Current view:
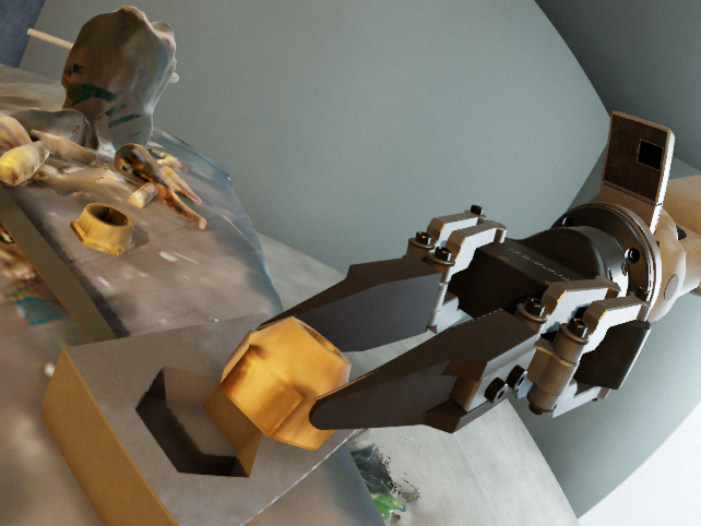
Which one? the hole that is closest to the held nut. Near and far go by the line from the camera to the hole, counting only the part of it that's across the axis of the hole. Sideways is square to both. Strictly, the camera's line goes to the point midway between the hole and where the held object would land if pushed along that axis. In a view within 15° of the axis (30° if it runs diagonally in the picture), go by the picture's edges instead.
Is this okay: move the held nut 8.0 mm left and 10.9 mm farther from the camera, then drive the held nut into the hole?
Not yet. That move goes the wrong way. Swing the held nut's top 18° closer to the camera, pivoting on its lower end. Shift the held nut 8.0 mm left and 10.9 mm closer to the camera. Then slide it straight in.
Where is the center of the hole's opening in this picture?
(203, 419)
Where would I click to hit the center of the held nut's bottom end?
(266, 407)
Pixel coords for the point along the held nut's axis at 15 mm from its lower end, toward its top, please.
(311, 353)
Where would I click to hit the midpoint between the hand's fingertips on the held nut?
(280, 371)
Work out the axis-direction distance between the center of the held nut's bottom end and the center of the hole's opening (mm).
4.2 mm
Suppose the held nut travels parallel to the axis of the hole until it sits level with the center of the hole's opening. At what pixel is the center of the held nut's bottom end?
(255, 418)
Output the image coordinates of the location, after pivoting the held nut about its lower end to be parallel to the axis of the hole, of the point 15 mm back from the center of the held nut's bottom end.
(308, 360)
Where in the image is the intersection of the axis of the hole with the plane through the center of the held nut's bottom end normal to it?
(214, 407)
